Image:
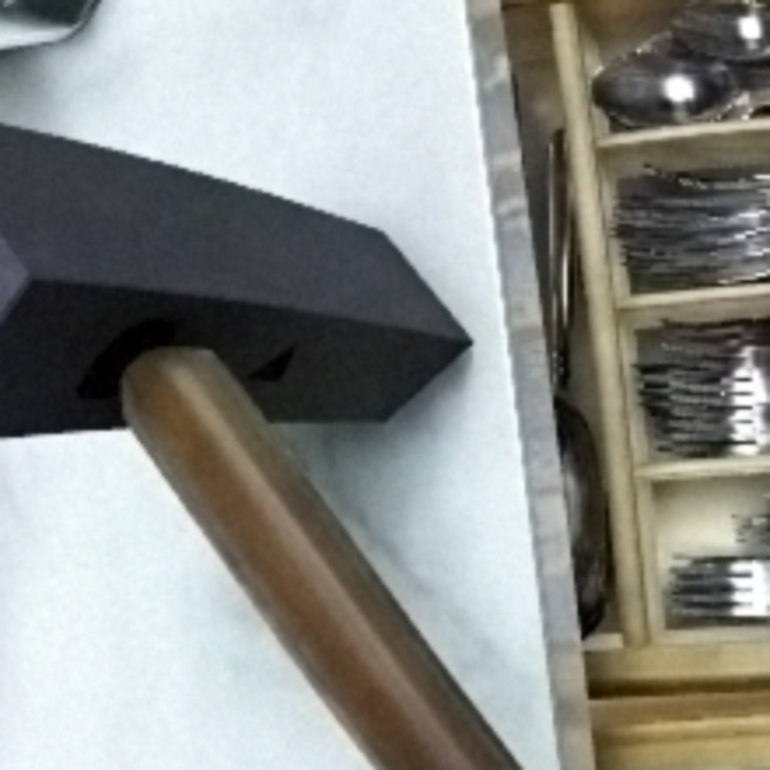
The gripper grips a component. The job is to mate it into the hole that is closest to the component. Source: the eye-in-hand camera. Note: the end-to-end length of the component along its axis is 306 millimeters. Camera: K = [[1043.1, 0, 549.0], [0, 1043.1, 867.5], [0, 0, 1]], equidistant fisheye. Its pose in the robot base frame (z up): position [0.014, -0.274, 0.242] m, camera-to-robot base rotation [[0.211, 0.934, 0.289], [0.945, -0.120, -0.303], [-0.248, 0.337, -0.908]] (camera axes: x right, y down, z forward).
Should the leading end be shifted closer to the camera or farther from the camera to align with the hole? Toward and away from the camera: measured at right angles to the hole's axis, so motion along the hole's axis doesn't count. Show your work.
Leading end at (154, 367), hole at (126, 360)
Gap along the axis ≈ 2.6 mm
Pushed straight in, it lands at (146, 355)
Its miss has a component of 7.8 px farther from the camera
Scale that way ≈ 2.99 px/mm
Offset = 7.8 / 2.99 = 2.6 mm
Final answer: Closer
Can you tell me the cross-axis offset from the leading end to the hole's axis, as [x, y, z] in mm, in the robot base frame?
[0.6, -1.3, 3.6]
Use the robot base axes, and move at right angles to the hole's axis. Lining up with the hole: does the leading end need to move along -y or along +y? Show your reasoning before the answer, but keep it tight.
Move right ≈ -2.9 mm, along [-0.38, 0.82, -0.43]
Move farther from the camera ≈ -2.6 mm, along [0.18, -0.39, -0.90]
y: -2.9 × 0.82 + -2.6 × -0.39 = -1.4 mm
Final answer: -y
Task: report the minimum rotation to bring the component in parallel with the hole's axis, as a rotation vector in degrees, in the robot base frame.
[0, -1, 1]
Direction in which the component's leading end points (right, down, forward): [-0.58, -0.80, -0.16]
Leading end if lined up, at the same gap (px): (134, 372)
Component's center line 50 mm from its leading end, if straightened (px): (341, 622)
